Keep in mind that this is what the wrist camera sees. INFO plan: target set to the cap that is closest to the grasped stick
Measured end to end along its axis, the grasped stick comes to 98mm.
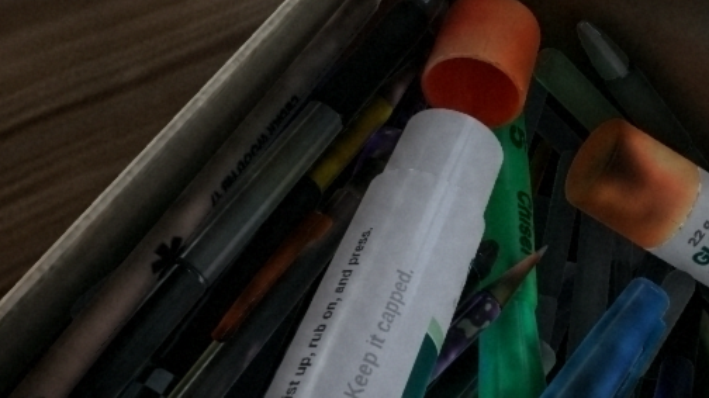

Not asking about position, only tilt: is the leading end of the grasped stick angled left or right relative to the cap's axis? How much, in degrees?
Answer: right, 4°
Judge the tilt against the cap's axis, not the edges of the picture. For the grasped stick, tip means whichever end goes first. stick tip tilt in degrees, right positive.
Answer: 4
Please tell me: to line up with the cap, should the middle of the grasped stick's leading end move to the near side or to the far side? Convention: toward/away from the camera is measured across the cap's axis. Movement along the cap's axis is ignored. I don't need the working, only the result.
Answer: far side
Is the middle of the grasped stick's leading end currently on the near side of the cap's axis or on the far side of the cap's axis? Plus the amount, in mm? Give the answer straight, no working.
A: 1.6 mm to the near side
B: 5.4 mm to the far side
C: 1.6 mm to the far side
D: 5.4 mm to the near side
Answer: D
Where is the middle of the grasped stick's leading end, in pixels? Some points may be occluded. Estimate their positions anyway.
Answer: (453, 145)
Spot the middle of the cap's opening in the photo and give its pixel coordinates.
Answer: (471, 93)
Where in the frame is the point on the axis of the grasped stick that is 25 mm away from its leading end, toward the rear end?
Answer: (416, 231)
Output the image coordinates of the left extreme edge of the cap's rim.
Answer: (425, 77)
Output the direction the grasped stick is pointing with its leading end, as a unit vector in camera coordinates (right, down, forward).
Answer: [0.29, -0.68, 0.67]
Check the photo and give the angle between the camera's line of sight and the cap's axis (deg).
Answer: 47°
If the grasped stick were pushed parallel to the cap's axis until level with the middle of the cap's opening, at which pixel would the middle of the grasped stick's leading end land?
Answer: (476, 78)
